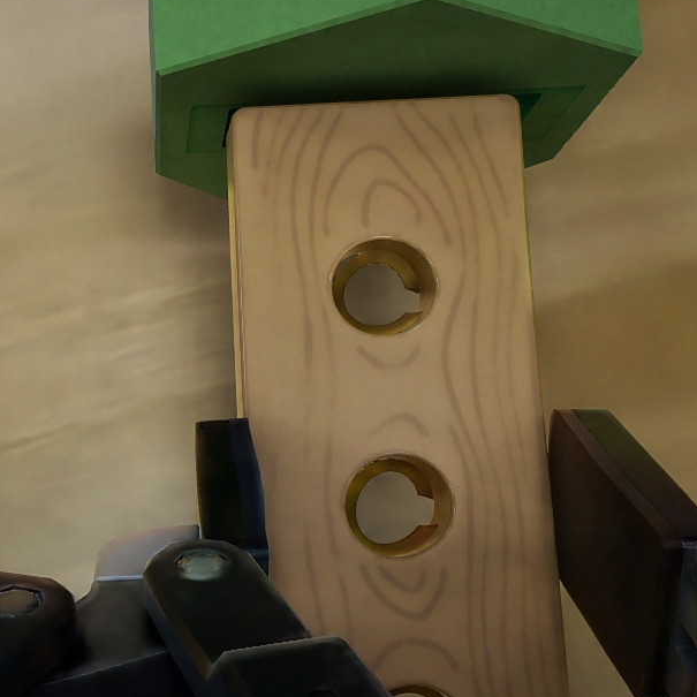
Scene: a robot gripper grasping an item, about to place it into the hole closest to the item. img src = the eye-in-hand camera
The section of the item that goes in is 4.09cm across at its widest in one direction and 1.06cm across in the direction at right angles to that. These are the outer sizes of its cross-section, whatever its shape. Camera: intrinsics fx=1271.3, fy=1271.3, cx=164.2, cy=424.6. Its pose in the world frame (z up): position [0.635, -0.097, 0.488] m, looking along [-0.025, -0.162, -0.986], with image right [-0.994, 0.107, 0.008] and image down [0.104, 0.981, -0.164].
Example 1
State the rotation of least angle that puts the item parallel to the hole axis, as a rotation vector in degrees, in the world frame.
[0, 0, 1]
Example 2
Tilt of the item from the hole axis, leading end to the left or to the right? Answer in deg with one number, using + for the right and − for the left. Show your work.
Leading end at (367, 105)
50 mm back along its center line: (389, 446)
If it were straight, that would be at (393, 446)
The difference has a component of 3.7 px to the left
At about 7.35 px/mm, that's 3.7 / 7.35 = 0.5 mm
Its rear end leans asin(0.5 / 50) = 1° that way, so its leading end points to the right
Answer: 1
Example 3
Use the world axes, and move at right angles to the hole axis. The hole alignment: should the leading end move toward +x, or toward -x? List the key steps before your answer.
Move to the right ≈ 1.1 mm, along [-0.98, 0.06, 0.20]
Move away from the viewer ≈ 11.6 mm, along [-0.20, 0.01, -0.98]
x: 1.1 × -0.98 + 11.6 × -0.2 = -3.4 mm
Answer: -x
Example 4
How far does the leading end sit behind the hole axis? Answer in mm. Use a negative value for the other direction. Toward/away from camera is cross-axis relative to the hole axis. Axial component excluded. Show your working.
Leading end at (367, 105), hole at (376, 121)
Gap along the axis ≈ 2.1 mm
Pushed straight in, it lands at (366, 91)
Its miss has a component of 30.9 px toward the viewer
Scale that way ≈ 2.65 px/mm
Offset = 30.9 / 2.65 = 11.7 mm
Answer: -11.7
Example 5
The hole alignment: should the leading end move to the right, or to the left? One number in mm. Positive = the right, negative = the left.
1.1
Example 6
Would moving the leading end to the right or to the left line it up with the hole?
right
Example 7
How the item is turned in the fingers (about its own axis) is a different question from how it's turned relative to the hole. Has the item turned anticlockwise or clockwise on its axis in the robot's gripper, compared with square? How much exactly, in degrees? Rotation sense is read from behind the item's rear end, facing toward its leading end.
0°
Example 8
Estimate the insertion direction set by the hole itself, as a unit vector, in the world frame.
[-0.06, -1.00, 0.00]
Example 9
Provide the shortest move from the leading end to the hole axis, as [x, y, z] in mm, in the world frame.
[-3.4, 0.2, -11.2]
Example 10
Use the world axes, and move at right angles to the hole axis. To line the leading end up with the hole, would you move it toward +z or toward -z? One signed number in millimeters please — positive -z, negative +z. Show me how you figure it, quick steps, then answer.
Move to the right ≈ 1.1 mm, along [-0.98, 0.06, 0.20]
Move away from the viewer ≈ 11.6 mm, along [-0.20, 0.01, -0.98]
z: 1.1 × 0.2 + 11.6 × -0.98 = -11.1 mm
Answer: 11.1
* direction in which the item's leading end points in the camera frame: [-0.04, -0.99, 0.17]
